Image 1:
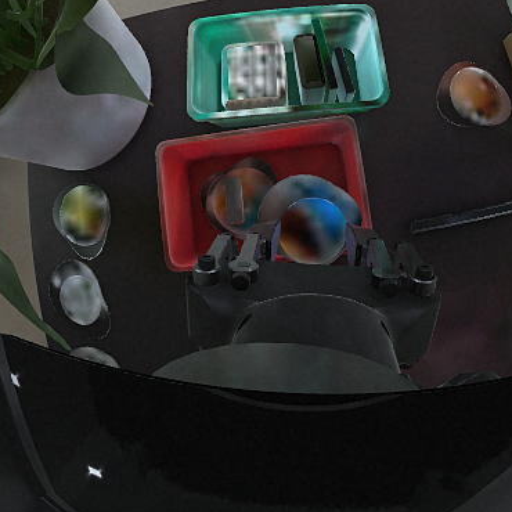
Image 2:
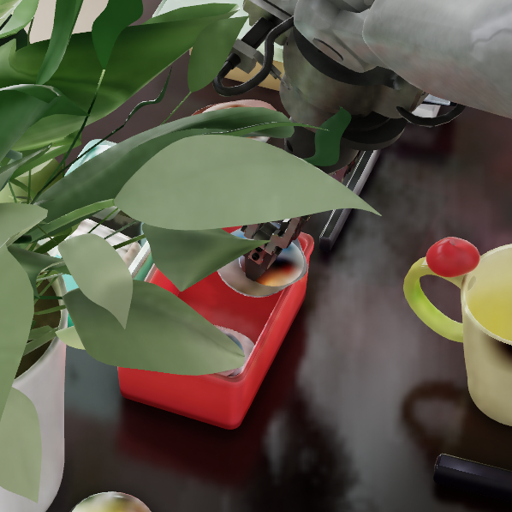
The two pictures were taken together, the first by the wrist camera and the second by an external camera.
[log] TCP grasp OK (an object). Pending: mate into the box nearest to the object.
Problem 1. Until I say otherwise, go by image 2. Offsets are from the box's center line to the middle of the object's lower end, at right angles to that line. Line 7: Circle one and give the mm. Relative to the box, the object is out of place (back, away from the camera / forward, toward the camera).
Back, away from the camera, 22.0 mm

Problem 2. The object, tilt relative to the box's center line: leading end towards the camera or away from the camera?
Away

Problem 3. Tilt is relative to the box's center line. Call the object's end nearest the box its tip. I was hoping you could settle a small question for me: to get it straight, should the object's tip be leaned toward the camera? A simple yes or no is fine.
Yes

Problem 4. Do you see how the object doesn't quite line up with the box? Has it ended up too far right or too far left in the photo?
It's ended up too far right.

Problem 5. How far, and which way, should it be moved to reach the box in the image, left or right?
31.6 mm left

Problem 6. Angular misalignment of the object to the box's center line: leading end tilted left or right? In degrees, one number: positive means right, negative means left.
-6

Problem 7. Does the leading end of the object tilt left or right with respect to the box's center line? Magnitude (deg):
Left, 6°
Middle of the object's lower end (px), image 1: x=309, y=220
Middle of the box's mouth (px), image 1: x=259, y=194
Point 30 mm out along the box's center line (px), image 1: x=253, y=191
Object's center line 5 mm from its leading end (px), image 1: x=309, y=221
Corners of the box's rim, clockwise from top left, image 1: x=159, y=145, x=350, y=119, x=369, y=245, x=169, y=267
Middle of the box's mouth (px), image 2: x=214, y=288
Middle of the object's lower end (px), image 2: x=260, y=259
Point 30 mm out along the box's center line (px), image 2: x=214, y=258
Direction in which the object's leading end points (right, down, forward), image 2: [-0.09, 0.63, 0.77]
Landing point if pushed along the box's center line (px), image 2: x=260, y=265
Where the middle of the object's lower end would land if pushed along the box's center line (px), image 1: x=309, y=220

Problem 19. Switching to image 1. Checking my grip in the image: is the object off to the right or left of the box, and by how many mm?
Right, 34.2 mm
